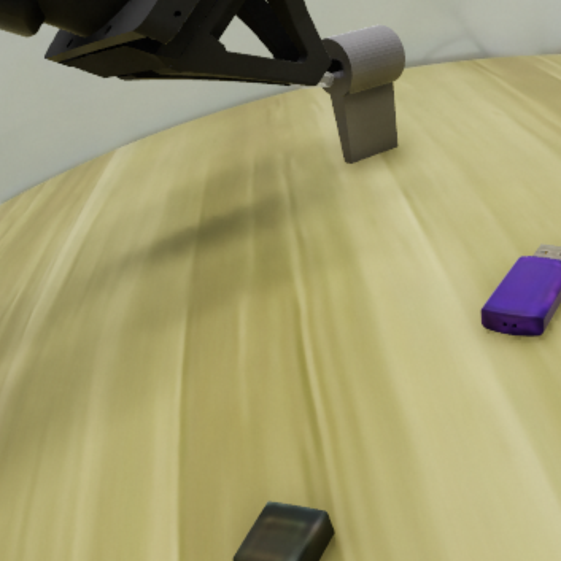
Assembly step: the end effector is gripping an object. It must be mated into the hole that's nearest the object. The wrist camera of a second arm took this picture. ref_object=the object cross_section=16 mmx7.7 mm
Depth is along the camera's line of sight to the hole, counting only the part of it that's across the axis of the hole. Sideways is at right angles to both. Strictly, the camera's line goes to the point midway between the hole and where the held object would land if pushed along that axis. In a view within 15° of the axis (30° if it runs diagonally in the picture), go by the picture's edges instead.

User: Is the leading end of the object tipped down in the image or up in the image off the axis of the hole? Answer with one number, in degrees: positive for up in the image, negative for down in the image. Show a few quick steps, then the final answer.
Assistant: Leading end at (324, 77)
10 mm back along its center line: (305, 78)
If it were straight, that would be at (305, 83)
The difference has a component of 4.6 px up in the image
At about 1.94 px/mm, that's 4.6 / 1.94 = 2.4 mm
Its rear end leans asin(2.4 / 10) = 14° that way, so its leading end points down in the image
So: -14

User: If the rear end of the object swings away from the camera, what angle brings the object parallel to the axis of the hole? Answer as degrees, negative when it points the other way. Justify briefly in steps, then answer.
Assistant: Leading end at (324, 77)
10 mm back along its center line: (305, 78)
If it were straight, that would be at (305, 83)
The difference has a component of 1.6 px closer to the camera
At about 1.13 px/mm, that's 1.6 / 1.13 = 1.4 mm
Its rear end leans asin(1.4 / 10) = 8° that way, so its leading end points farther from the camera
So: 8

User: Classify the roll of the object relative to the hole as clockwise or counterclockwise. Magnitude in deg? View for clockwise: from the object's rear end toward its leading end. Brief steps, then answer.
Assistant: Across its leading end, its midline runs from (322, 84) to (326, 69)
Matched to the hole, that would run from (323, 84) to (324, 69)
So it's rolled about 14° clockwise
So: clockwise, 14 deg

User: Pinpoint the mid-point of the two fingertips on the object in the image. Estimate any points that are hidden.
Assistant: (311, 74)

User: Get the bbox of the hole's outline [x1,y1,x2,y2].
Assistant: [319, 58, 343, 77]

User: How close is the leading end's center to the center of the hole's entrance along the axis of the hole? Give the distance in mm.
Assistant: 4.0 mm

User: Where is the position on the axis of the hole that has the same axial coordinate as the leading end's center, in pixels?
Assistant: (324, 70)

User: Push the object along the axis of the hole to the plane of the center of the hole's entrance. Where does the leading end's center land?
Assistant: (331, 74)
